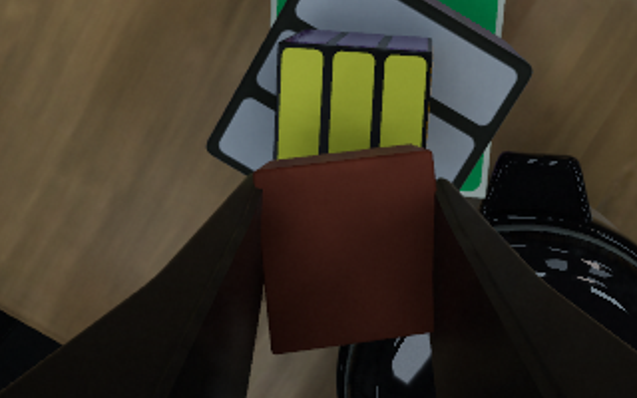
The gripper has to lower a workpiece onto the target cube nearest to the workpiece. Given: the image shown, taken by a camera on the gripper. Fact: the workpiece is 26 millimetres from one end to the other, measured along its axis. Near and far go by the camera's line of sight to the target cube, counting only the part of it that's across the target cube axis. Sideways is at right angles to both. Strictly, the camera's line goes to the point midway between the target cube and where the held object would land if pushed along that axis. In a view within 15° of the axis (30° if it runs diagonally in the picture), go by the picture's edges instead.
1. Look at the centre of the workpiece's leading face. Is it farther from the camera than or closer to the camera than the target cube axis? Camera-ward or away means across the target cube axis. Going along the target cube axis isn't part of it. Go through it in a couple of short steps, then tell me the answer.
Leading end at [348, 224], target cube at [350, 123]
Gap along the axis ≈ 10.2 mm
Pushed straight on, it lands at [354, 206]
Its miss has a component of 75.2 px farther from the camera
Scale that way ≈ 5.17 px/mm
Offset = 75.2 / 5.17 = 14.5 mm
So: Farther
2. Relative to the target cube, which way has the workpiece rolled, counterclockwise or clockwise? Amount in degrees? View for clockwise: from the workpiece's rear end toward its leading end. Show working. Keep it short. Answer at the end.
Across its leading end, its midline runs from [275, 234] to [421, 215]
Matched to the target cube, that would run from [275, 221] to [421, 228]
So it's rolled about 10° counterclockwise
So: 10° counterclockwise
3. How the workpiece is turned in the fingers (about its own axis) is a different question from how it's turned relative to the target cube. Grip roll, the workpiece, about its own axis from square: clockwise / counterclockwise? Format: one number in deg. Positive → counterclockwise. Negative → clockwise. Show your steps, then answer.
Across its leading end, its midline runs from [275, 234] to [421, 215]
Square in the fingers, that would run from [275, 223] to [421, 226]
So it's rolled about 8° counterclockwise
So: +8
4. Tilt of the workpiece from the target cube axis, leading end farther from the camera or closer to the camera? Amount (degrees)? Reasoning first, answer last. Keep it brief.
If it were straight, the workpiece would be seen about 21° from end-on
It's seen about 8° from end-on
Its rear end leans 21 - 8 = 13° closer to the camera, so its leading end points farther from the camera
So: 13° farther
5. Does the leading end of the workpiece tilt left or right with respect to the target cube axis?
Left
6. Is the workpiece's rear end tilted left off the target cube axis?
No
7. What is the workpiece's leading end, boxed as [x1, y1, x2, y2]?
[267, 143, 429, 308]
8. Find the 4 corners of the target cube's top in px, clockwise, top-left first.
[276, 41], [433, 52], [422, 203], [270, 191]
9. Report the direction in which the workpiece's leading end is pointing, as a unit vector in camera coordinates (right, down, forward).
[-0.08, 0.06, 1.00]
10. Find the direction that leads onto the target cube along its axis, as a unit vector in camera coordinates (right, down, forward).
[0.05, -0.15, 0.99]
